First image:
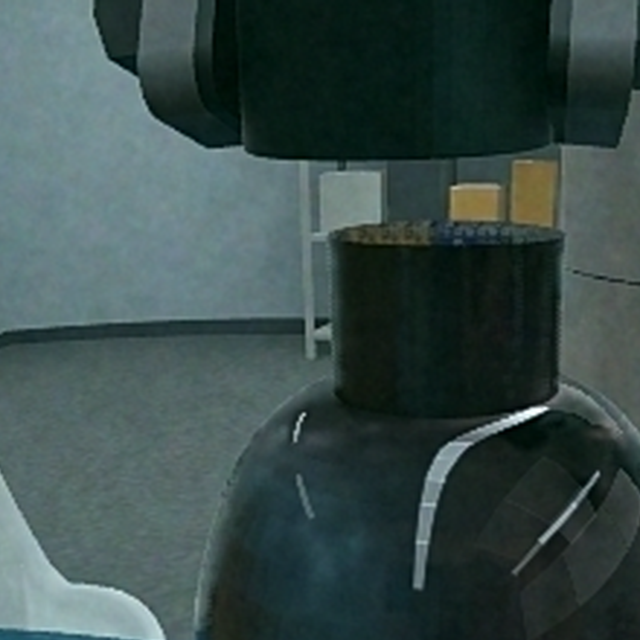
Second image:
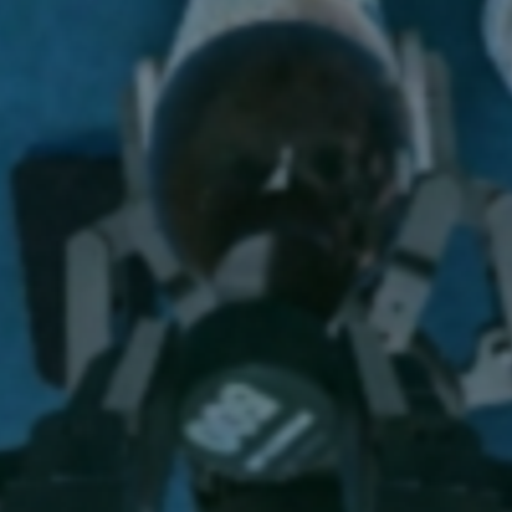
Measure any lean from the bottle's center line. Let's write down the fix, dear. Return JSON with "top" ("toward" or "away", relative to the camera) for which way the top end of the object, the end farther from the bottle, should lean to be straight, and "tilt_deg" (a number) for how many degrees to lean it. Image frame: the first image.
{"top": "away", "tilt_deg": 7}
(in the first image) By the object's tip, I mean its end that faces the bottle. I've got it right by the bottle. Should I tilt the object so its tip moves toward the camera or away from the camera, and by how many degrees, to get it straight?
Tip toward the camera, 7°
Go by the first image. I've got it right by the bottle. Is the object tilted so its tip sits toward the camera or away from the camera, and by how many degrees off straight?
Tip away from the camera, 7°
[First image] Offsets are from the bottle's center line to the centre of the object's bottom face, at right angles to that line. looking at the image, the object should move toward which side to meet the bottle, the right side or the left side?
the right side
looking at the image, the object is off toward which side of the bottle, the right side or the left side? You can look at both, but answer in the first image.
the left side
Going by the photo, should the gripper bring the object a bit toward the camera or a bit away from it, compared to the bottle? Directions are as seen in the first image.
A bit away from the camera, 7.5 mm.
